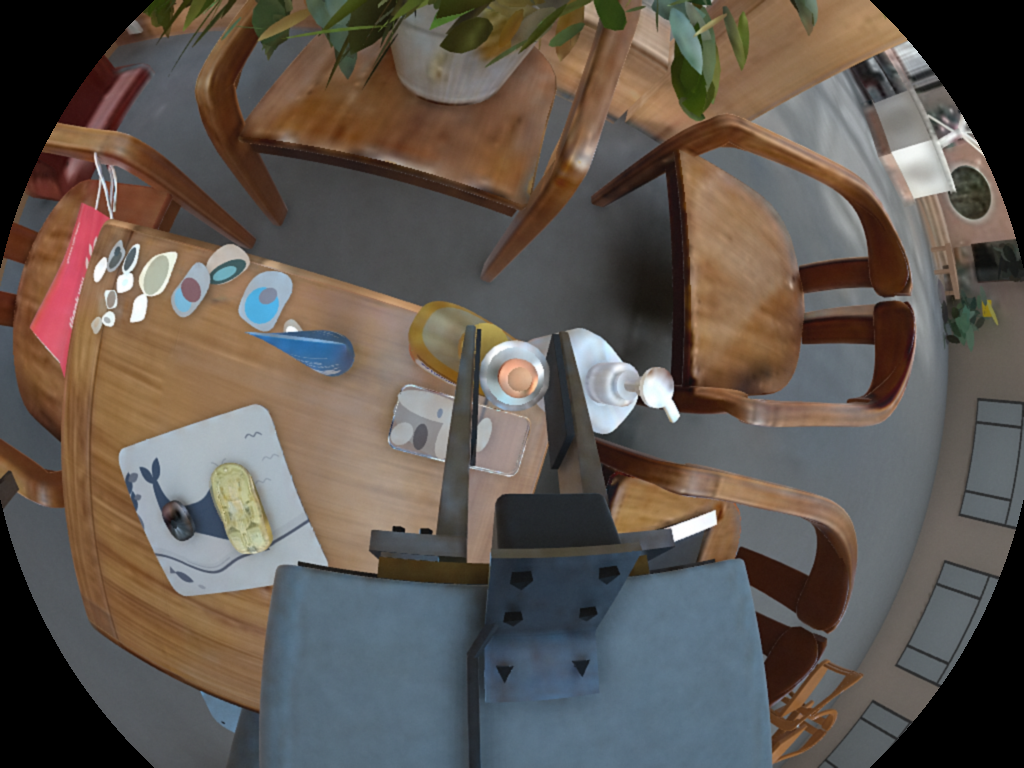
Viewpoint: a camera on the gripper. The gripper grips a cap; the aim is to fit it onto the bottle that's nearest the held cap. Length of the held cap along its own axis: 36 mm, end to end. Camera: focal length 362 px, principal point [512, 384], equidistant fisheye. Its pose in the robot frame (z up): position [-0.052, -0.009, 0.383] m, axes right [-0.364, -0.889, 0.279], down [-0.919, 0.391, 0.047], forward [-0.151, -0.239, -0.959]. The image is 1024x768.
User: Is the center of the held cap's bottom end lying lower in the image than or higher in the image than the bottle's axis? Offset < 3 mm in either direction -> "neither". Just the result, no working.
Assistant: Lower
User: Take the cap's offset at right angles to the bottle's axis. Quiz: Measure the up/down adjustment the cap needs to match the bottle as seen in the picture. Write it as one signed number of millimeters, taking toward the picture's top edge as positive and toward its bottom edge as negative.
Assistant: +13.6 mm
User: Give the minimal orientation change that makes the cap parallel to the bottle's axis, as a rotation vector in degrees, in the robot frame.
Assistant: [11, -2, 0]
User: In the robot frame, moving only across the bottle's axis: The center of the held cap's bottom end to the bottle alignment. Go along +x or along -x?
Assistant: +x
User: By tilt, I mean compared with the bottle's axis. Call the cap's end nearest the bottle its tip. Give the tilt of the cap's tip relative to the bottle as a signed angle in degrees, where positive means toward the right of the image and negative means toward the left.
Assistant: +11°
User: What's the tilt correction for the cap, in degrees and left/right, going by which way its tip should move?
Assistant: 11° left
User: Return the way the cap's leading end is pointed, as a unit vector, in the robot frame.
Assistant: [-0.04, -0.20, -0.98]
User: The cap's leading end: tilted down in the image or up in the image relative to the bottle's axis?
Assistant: Up
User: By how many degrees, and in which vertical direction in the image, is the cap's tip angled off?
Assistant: 2° up
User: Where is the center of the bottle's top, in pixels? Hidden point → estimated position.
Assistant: [485, 346]
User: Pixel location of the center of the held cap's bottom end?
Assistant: [511, 373]
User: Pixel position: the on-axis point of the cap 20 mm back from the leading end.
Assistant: [515, 376]
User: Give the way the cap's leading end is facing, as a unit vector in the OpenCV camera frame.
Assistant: [-0.09, -0.09, 0.99]
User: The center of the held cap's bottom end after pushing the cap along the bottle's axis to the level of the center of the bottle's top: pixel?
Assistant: [503, 373]
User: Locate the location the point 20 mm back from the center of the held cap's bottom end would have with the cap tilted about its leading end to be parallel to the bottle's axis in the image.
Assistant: [524, 374]
